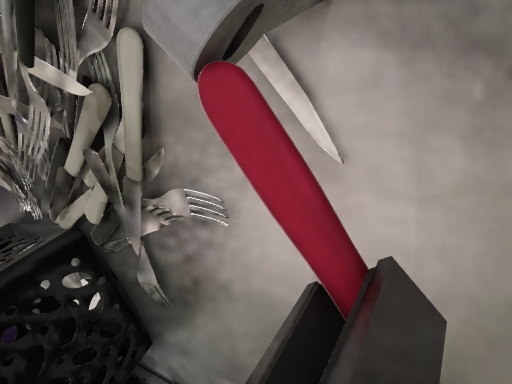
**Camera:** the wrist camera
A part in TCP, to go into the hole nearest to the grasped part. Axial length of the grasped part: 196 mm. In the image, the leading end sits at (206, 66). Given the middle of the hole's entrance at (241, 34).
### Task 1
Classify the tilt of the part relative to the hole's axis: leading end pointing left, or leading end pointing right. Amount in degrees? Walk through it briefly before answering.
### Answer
Leading end at (206, 66)
50 mm back along its center line: (300, 210)
If it were straight, that would be at (325, 188)
The difference has a component of 31.1 px left
At about 3.44 px/mm, that's 31.1 / 3.44 = 9.0 mm
Its tail end leans asin(9.0 / 50) = 10° that way, so its leading end points right
So: Right, 10 degrees
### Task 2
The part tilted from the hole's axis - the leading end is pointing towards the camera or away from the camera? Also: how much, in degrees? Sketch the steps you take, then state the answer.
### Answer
If it were straight, the part would be seen about 73° from end-on
It's seen about 68° from end-on
Its tail end leans 73 - 68 = 5° towards the camera, so its leading end points away from the camera
So: Away, 5 degrees
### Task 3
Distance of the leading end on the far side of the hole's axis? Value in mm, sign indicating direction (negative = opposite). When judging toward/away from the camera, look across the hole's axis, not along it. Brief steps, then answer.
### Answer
Leading end at (206, 66), hole at (241, 34)
Gap along the axis ≈ 0.9 mm
Pushed straight in, it lands at (204, 64)
Its miss has a component of 7.2 px towards the camera
Scale that way ≈ 1.04 px/mm
Offset = 7.2 / 1.04 = 6.9 mm
So: -6.9
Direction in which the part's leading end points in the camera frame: [-0.54, -0.84, 0.05]
